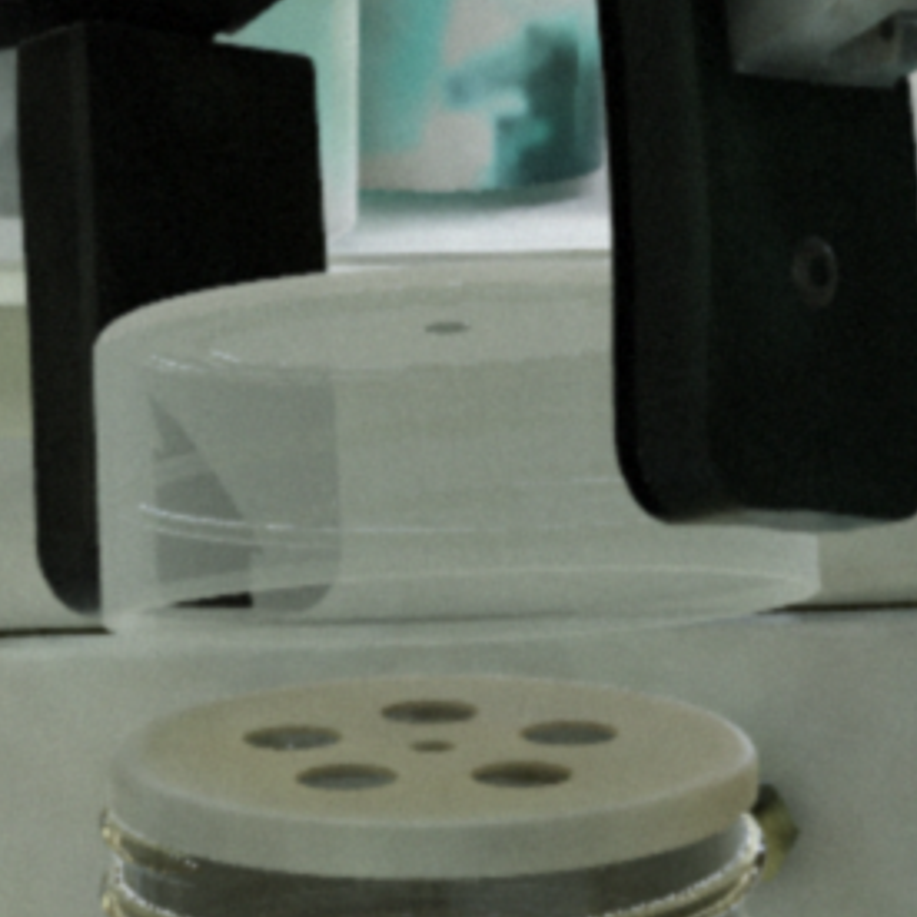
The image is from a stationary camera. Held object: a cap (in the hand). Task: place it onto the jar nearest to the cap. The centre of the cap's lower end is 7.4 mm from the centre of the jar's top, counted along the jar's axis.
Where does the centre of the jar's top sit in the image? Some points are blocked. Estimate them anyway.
x=431, y=743
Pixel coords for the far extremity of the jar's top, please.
x=431, y=671
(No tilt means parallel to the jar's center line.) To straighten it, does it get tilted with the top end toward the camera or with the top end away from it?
Top toward
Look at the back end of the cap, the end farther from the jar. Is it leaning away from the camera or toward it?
Away
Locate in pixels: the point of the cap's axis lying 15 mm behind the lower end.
x=449, y=367
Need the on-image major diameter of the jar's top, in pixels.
649 px
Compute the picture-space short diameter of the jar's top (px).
151 px
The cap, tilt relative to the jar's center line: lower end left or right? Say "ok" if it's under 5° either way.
ok
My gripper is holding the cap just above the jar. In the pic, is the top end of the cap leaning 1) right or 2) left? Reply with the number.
2
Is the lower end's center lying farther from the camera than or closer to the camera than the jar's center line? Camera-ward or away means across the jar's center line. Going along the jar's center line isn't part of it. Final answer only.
farther
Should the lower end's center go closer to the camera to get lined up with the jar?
yes
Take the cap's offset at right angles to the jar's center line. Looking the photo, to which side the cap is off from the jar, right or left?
Right
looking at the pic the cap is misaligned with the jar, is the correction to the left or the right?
to the left
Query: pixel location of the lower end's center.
x=461, y=610
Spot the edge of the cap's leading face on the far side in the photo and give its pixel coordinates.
x=464, y=643
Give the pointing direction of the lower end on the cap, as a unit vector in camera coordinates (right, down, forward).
[0.05, 0.98, -0.17]
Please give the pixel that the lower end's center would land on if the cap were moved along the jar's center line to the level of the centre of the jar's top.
x=463, y=728
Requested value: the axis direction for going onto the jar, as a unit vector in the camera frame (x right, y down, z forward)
[0.01, 0.99, 0.14]
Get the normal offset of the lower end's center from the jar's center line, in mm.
4 mm
